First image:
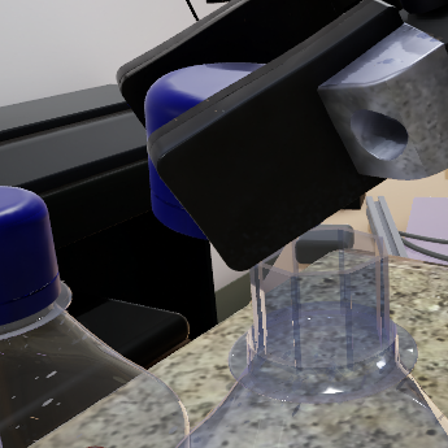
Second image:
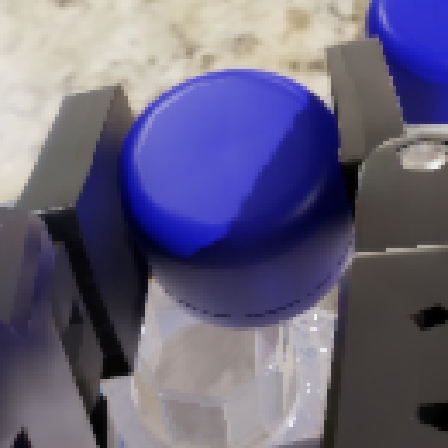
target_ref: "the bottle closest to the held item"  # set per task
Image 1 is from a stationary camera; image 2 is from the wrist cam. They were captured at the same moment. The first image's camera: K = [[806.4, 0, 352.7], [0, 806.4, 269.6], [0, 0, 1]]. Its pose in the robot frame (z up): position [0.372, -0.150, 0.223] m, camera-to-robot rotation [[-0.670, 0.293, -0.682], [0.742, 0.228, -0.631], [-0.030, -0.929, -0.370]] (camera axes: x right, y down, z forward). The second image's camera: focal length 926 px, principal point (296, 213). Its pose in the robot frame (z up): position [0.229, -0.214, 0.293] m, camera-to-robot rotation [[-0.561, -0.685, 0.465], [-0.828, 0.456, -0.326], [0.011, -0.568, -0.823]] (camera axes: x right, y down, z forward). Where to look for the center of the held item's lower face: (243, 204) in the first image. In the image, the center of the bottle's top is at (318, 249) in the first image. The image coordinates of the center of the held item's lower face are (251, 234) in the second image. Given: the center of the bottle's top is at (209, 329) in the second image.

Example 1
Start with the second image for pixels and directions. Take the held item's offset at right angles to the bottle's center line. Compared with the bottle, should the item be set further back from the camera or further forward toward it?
Further forward
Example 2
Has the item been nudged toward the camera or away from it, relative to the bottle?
Away from it
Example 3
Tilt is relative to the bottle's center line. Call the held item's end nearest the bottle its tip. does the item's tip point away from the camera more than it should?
yes
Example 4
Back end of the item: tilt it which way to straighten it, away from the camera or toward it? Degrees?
Away from the camera, 2°
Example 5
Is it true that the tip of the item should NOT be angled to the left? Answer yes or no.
no
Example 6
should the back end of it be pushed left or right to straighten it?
right
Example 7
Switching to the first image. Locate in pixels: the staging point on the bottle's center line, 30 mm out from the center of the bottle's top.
(309, 62)
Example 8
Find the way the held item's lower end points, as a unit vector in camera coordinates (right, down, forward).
[-0.05, 0.89, 0.46]
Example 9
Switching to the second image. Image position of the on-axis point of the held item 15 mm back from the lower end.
(233, 174)
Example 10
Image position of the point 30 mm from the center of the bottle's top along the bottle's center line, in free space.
(191, 204)
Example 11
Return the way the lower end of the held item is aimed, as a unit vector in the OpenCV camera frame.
[0.11, 0.52, 0.85]
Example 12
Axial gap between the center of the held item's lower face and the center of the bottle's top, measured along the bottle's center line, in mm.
7 mm
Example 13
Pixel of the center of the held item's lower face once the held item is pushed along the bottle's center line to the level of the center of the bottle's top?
(252, 261)
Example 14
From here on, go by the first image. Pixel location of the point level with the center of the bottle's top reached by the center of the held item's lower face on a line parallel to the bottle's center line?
(246, 245)
